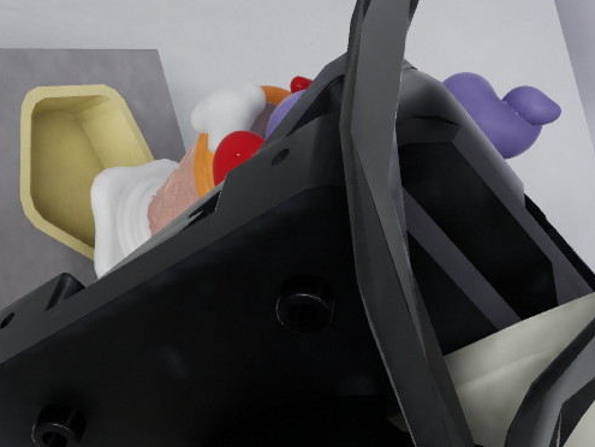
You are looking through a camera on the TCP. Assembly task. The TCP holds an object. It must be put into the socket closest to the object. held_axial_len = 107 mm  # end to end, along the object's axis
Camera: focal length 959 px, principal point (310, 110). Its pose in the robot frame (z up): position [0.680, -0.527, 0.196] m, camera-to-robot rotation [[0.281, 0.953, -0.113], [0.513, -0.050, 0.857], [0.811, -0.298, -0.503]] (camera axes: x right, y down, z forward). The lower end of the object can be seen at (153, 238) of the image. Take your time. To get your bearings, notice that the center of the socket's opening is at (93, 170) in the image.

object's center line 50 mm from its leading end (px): (301, 170)
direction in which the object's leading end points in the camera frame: [-0.74, 0.38, 0.56]
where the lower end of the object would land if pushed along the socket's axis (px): (128, 247)
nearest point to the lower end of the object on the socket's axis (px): (118, 160)
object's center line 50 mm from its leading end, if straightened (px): (317, 187)

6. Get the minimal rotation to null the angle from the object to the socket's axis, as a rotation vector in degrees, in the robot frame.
[-5, 5, 0]

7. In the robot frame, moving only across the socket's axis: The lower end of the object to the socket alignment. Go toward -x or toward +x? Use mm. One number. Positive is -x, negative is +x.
+20.9

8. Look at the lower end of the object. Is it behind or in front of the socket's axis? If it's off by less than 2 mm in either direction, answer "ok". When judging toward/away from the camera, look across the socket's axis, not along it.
behind

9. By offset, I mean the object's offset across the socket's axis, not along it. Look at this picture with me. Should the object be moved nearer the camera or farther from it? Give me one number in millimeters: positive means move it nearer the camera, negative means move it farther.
+3.0 mm

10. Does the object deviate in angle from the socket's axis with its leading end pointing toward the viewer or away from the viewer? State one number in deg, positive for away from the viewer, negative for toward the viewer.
+4

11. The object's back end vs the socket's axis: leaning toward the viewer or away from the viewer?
toward

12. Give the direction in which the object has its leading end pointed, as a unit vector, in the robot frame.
[0.09, 0.08, -0.99]

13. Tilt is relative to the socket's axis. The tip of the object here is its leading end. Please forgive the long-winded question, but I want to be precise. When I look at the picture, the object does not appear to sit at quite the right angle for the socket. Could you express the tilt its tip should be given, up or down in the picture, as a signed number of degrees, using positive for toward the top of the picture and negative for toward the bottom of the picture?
+5°
